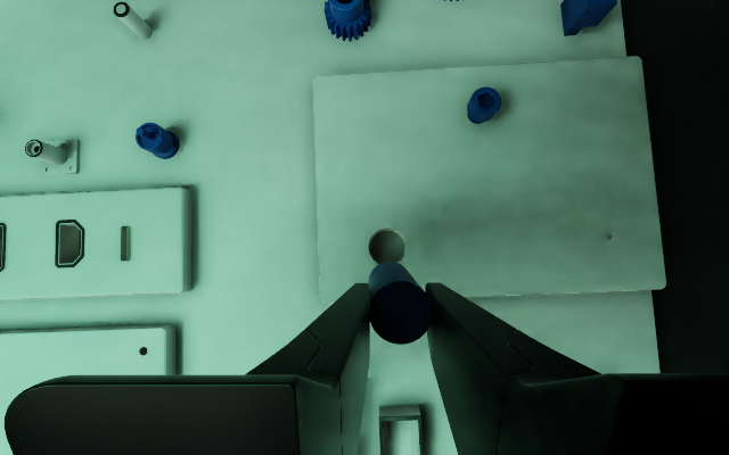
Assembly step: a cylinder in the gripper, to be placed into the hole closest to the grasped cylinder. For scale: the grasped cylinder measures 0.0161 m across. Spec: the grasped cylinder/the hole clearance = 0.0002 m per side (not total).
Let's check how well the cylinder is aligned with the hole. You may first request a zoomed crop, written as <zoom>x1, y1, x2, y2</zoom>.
<zoom>320, 190, 490, 360</zoom>
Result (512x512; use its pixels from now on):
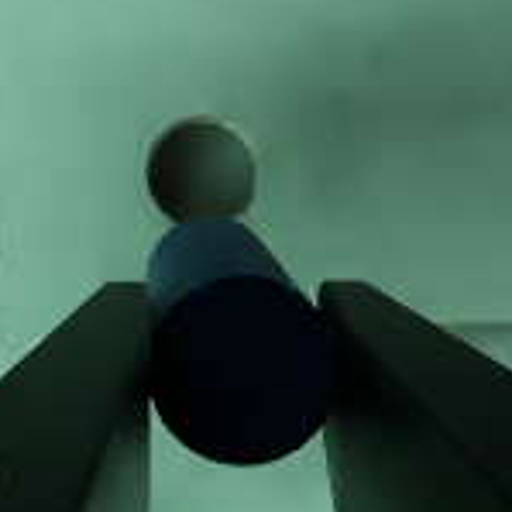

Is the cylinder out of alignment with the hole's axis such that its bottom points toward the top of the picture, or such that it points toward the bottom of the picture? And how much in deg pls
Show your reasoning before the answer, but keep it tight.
Bottom at (209, 279)
30 mm back along its center line: (227, 327)
If it were straight, that would be at (216, 296)
The difference has a component of 31.0 px toward the bottom of the picture
At about 10.12 px/mm, that's 31.0 / 10.12 = 3.1 mm
Its rear end leans asin(3.1 / 30) = 6° that way, so its bottom points toward the top of the picture
Answer: Up, 6 deg

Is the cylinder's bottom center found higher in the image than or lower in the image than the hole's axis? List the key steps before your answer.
Bottom at (209, 279), hole at (204, 171)
Gap along the axis ≈ 24.8 mm
Pushed straight in, it lands at (205, 270)
Its miss has a component of 98.4 px toward the bottom of the picture
Scale that way ≈ 6.83 px/mm
Offset = 98.4 / 6.83 = 14.4 mm
Answer: Lower

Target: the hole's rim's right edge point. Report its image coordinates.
(261, 171)

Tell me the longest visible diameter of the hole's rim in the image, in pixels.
114 px

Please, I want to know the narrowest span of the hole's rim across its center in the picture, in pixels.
112 px

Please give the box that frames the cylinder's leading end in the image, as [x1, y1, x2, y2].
[145, 215, 273, 343]

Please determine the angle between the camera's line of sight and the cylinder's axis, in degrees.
10 deg

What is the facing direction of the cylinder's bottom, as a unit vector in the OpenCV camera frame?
[0.01, -0.02, 1.00]
